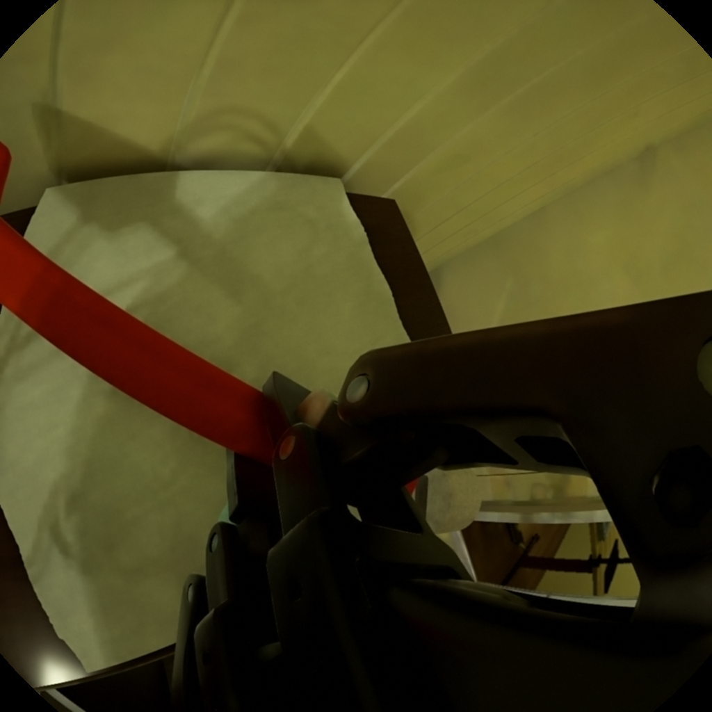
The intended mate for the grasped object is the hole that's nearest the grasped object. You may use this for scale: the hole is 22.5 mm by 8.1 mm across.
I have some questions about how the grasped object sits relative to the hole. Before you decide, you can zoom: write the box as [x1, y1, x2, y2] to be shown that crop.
[360, 430, 470, 540]
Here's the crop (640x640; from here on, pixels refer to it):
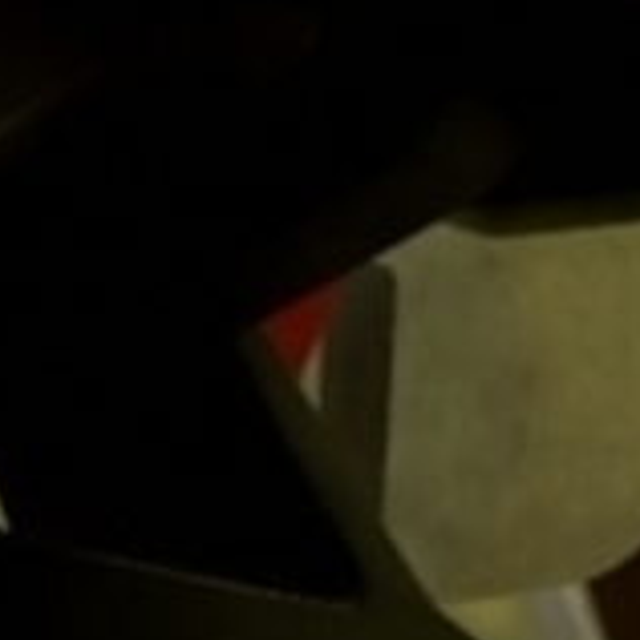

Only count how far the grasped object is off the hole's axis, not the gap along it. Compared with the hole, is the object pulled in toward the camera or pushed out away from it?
Pulled in

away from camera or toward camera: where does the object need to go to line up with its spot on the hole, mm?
away from camera, 6 mm

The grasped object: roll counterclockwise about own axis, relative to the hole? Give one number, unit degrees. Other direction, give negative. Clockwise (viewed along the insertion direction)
-14

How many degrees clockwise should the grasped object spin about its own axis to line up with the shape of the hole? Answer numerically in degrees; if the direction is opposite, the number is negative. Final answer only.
-14

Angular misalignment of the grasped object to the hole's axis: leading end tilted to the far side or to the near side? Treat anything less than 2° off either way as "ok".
Far side

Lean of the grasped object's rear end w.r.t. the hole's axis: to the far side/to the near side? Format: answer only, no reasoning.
Near side

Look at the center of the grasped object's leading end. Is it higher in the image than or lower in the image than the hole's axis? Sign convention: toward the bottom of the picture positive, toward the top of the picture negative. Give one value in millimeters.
-3

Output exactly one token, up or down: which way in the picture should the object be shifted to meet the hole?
down

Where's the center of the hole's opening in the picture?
(354, 395)

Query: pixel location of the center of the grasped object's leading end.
(288, 353)

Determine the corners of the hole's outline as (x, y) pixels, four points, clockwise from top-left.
(326, 262), (398, 262), (381, 532), (310, 522)

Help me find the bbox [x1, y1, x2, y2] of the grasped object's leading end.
[214, 233, 362, 476]

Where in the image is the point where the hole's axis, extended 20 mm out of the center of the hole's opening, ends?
(171, 396)

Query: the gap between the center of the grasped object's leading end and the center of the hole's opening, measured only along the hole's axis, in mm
14

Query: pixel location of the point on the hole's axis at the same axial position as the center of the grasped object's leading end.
(231, 396)

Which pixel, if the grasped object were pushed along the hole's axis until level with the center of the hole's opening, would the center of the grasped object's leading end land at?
(410, 353)
